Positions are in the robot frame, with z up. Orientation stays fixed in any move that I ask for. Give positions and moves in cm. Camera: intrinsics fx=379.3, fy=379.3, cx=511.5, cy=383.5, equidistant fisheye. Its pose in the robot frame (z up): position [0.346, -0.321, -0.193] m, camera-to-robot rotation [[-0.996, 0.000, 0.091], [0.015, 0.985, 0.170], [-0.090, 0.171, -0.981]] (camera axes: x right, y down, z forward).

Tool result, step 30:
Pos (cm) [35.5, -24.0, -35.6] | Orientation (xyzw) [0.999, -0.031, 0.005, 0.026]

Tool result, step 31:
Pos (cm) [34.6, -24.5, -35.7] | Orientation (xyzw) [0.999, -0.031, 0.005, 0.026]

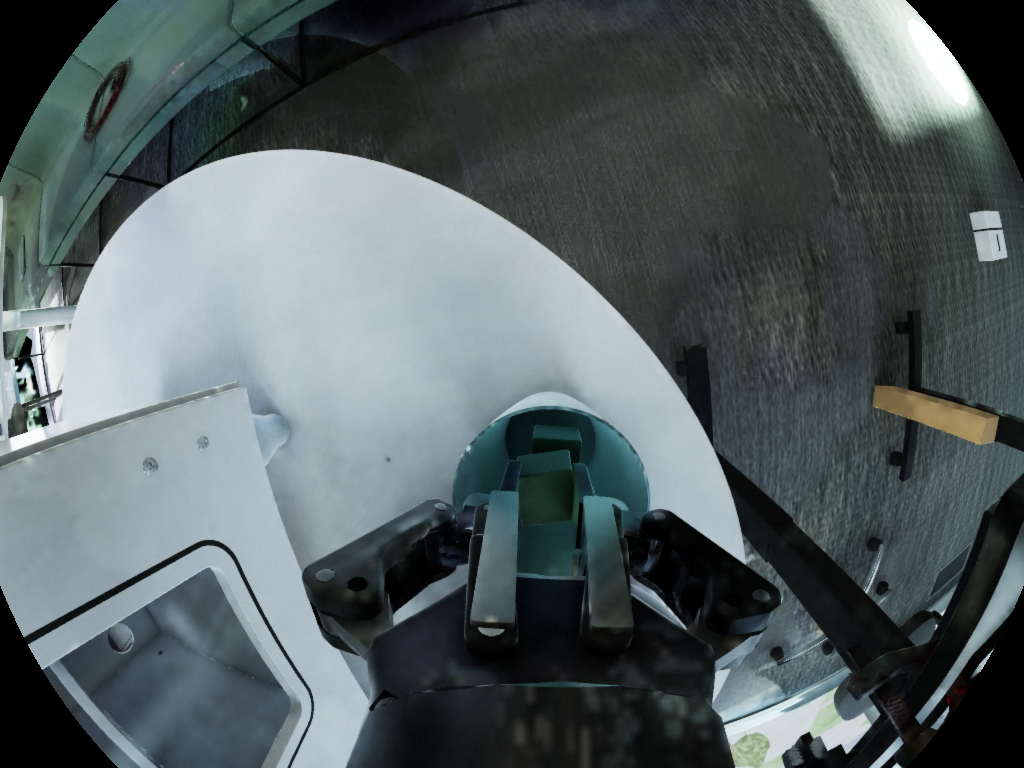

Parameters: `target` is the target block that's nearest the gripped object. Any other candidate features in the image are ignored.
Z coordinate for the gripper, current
-35.7

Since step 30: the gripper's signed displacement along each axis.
[-0.9, -0.5, -0.1]

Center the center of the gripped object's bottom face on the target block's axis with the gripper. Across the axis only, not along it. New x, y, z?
[34.2, -24.8, -35.7]
